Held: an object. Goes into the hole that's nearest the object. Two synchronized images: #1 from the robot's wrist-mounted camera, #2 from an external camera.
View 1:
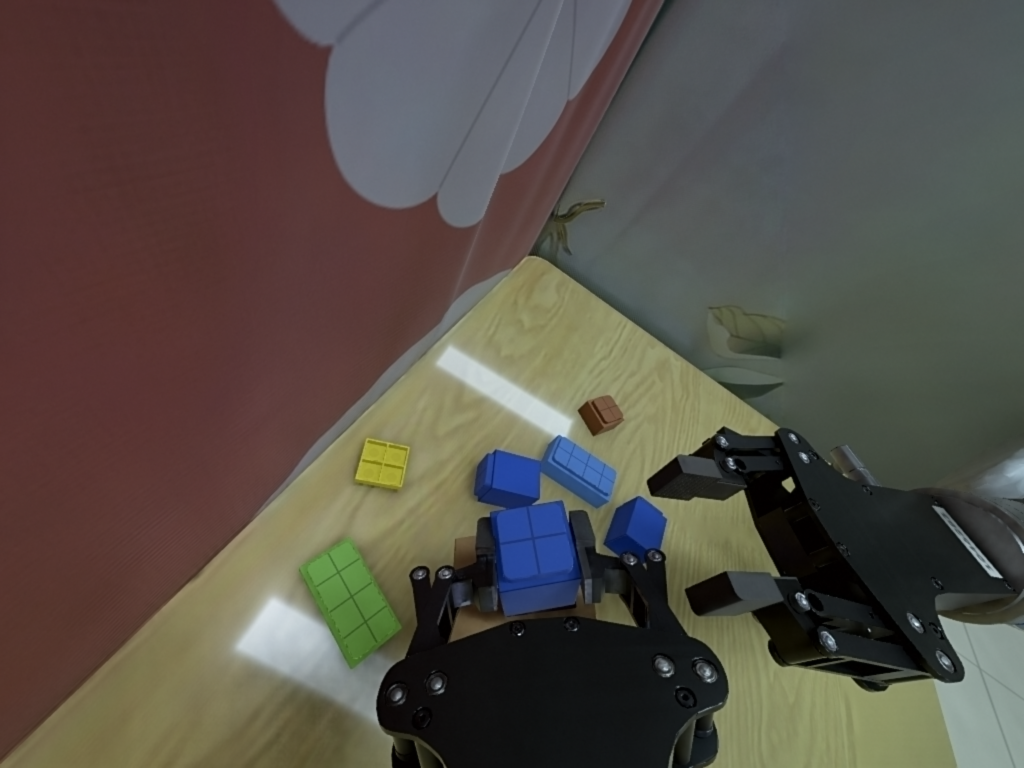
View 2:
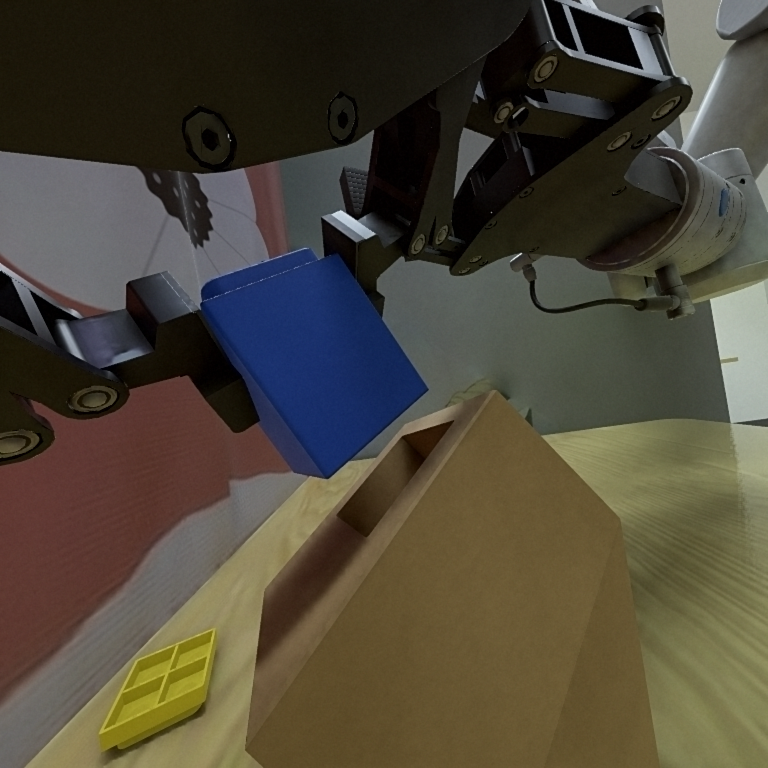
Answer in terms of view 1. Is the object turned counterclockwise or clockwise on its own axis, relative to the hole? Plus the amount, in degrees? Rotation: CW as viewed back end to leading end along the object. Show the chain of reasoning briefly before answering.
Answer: Across its leading end, its midline runs from (500, 578) to (566, 566)
Matched to the hole, that would run from (500, 575) to (567, 569)
So it's rolled about 5° counterclockwise
Final answer: 5° counterclockwise

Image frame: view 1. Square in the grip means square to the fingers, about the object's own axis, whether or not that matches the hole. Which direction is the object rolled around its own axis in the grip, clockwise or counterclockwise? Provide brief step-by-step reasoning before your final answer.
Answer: Across its leading end, its midline runs from (500, 578) to (566, 566)
Square in the fingers, that would run from (500, 575) to (567, 570)
So it's rolled about 5° counterclockwise
Final answer: Counterclockwise

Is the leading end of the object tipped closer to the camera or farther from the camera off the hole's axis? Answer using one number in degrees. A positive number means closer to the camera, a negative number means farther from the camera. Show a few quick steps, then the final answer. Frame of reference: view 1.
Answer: If it were straight, the object would be seen about 24° from end-on
It's seen about 16° from end-on
Its back end leans 24 - 16 = 8° closer to the camera, so its leading end points farther from the camera
Final answer: -8

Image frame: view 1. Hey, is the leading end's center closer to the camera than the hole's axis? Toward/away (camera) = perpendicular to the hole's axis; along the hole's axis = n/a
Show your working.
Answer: View 1: leading end at (533, 572), hole at (537, 575)
View 2: leading end at (357, 434), hole at (389, 472)
Let g be the gap along the axis, d the offset away from view 1's camera, and s the offset to the right in view 1
s ≈ -1.2 mm
In view 1 it looks 1.9 mm out along the axis: 0.4 g + 0.92 d + 0.01 s = 1.9
In view 2 it looks 12.6 mm out along the axis: 0.97 g + 0.23 d + 0.12 s = 12.6
Solving: g = 14.1 mm, d = -4.1 mm
Final answer: Yes

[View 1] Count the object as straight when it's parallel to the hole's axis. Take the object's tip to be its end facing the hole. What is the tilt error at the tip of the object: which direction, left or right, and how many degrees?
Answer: Left, 6°

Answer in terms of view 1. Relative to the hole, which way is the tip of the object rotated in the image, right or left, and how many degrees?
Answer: Left, 6 degrees

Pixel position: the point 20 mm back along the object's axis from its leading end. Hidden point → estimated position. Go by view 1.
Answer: (533, 558)

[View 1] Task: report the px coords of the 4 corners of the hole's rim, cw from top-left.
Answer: (503, 548), (565, 539), (576, 608), (506, 617)

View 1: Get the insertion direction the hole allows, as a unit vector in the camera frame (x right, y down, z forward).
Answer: [0.19, 0.74, 0.65]

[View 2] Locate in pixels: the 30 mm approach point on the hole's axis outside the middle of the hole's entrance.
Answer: (312, 394)

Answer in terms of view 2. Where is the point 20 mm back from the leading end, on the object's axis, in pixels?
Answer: (312, 370)

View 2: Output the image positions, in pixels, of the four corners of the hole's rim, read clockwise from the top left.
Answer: (402, 435), (455, 419), (366, 538), (335, 515)

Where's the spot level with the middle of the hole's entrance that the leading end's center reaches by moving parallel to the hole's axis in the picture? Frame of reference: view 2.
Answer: (395, 472)

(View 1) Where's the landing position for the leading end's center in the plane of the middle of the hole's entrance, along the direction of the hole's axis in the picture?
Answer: (538, 584)

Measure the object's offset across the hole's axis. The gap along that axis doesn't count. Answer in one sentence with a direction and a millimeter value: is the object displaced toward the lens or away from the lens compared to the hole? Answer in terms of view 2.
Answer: It is displaced 4.2 mm toward the lens.

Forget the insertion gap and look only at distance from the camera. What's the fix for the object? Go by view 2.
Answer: Move it away from the camera.
